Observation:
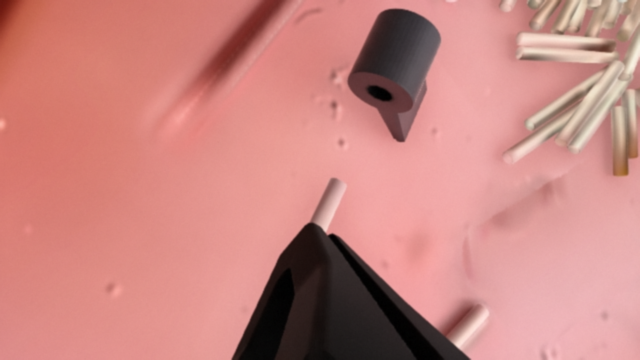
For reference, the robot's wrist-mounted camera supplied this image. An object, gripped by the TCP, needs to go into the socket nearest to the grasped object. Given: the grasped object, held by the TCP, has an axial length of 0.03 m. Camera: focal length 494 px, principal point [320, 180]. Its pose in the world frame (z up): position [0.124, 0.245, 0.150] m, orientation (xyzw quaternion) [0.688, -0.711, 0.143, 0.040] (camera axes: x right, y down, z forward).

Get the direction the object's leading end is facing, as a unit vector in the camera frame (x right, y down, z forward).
[0.42, -0.89, 0.18]

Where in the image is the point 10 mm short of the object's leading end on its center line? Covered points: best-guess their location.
[323, 214]

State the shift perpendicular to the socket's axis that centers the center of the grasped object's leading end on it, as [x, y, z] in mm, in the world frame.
[-0.1, -0.1, 0.0]

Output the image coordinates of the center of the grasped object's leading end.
[339, 181]

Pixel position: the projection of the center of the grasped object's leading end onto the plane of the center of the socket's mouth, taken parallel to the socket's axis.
[379, 93]

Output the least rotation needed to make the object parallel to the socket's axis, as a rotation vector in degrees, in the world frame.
[2, 3, 0]

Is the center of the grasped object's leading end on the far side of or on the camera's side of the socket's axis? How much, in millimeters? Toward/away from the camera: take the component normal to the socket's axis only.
0.0 mm

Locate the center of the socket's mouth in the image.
[379, 93]
